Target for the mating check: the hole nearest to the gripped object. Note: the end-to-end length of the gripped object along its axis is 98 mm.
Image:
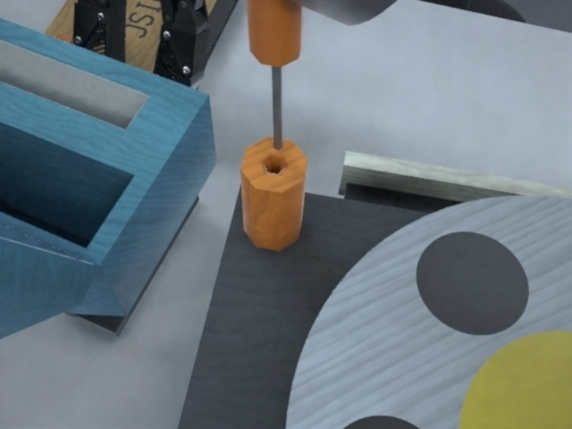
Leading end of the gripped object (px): [278, 147]
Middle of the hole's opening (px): [274, 163]
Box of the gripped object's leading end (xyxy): [272, 143, 283, 151]
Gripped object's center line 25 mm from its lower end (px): [277, 101]
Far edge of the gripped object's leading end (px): [278, 143]
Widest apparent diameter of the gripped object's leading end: 10 px
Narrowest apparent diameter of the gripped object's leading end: 8 px
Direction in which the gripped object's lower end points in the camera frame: [0.00, 0.48, 0.88]
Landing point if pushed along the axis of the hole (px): [277, 149]
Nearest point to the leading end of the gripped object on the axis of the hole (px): [274, 161]
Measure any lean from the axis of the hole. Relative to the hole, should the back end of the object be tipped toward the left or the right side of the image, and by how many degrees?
Toward the right side, 1.5 degrees
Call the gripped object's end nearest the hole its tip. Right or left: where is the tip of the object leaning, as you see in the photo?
right
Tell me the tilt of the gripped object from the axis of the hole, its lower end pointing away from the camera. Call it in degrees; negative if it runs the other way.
+0.6
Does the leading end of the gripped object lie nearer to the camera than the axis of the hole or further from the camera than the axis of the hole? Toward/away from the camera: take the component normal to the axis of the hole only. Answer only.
Further
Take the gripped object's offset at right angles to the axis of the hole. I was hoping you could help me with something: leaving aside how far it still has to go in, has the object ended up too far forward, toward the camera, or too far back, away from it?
back
